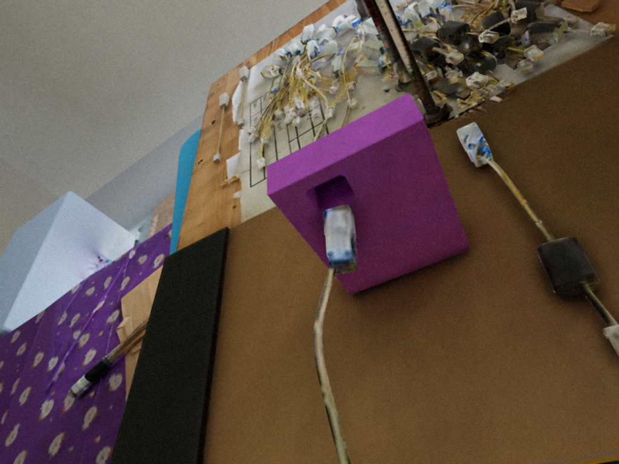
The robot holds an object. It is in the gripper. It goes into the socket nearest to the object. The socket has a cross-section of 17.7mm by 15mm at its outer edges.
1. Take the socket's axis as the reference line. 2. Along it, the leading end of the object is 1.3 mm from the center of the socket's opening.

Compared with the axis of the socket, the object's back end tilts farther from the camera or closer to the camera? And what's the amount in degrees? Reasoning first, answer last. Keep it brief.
Leading end at (338, 212)
50 mm back along its center line: (351, 316)
If it were straight, that would be at (358, 311)
The difference has a component of 4.2 px farther from the camera
At about 1.59 px/mm, that's 4.2 / 1.59 = 2.6 mm
Its back end leans asin(2.6 / 50) = 3° that way, so its leading end points closer to the camera
=> 3° farther

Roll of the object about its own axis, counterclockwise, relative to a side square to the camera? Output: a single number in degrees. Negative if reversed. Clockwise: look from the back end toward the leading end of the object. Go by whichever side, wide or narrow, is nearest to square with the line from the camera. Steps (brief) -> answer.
Across its leading end, its midline runs from (325, 216) to (351, 209)
Square to the camera, that would run from (325, 214) to (351, 211)
So it's rolled about 12° counterclockwise
=> 12

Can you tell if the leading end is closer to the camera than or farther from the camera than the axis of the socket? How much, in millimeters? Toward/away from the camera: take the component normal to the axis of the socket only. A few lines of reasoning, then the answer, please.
Leading end at (338, 212), socket at (331, 194)
Gap along the axis ≈ 1.3 mm
Pushed straight in, it lands at (337, 210)
Its miss has a component of 16.8 px farther from the camera
Scale that way ≈ 1.76 px/mm
Offset = 16.8 / 1.76 = 9.5 mm
=> 9.5 mm farther

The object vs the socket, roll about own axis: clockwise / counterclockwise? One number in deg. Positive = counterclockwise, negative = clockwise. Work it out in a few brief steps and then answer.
Across its leading end, its midline runs from (325, 216) to (351, 209)
Matched to the socket, that would run from (326, 217) to (350, 207)
So it's rolled about 7° clockwise
=> -7

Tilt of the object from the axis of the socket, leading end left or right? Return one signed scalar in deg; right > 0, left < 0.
3

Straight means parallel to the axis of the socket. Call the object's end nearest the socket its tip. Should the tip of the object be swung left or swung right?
It should be swung left.

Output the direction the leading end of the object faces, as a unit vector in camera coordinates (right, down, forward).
[-0.04, -0.75, 0.66]

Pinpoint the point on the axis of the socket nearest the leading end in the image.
(331, 197)
